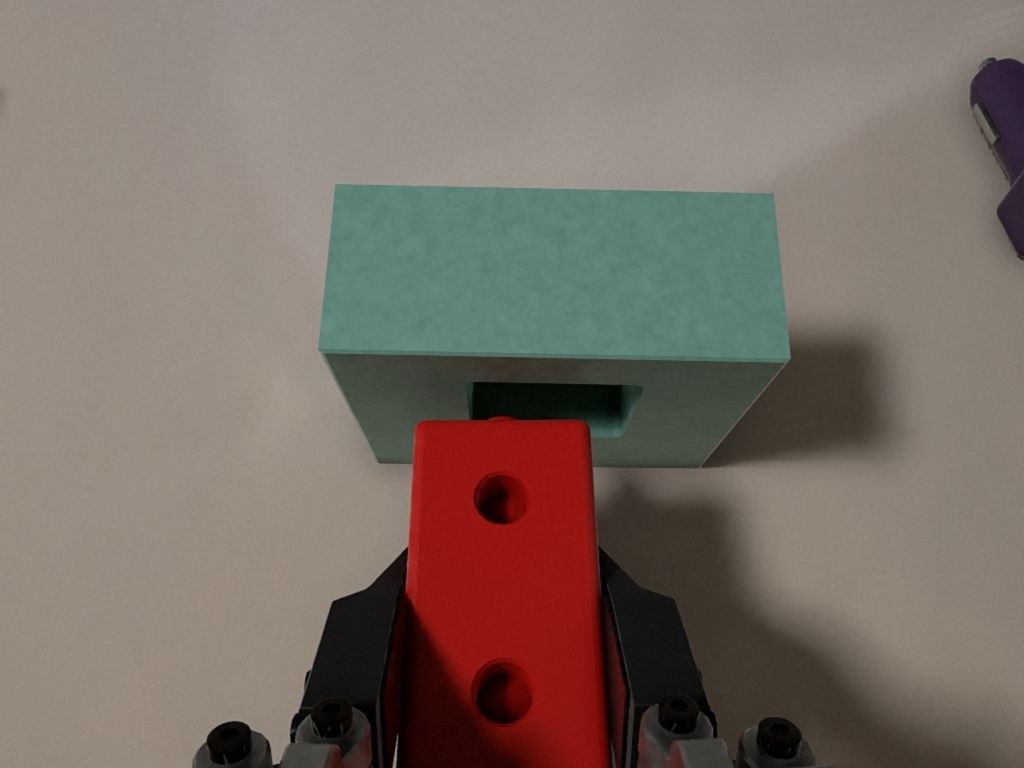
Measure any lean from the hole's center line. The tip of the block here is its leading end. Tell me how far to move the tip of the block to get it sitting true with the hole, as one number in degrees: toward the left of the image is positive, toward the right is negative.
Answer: -1.7°
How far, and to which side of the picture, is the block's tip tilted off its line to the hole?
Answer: 1.7° to the left
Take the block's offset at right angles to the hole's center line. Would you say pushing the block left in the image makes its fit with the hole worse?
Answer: Yes
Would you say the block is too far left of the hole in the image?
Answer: Yes
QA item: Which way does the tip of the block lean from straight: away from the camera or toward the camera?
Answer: The tip leans 10.8° away from the camera.
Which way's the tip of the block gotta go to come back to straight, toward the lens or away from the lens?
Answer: Toward
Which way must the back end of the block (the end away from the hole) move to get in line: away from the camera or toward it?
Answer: Away from the camera
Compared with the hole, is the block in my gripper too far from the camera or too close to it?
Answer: It's too close to the camera.
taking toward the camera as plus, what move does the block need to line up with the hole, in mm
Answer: -3 mm
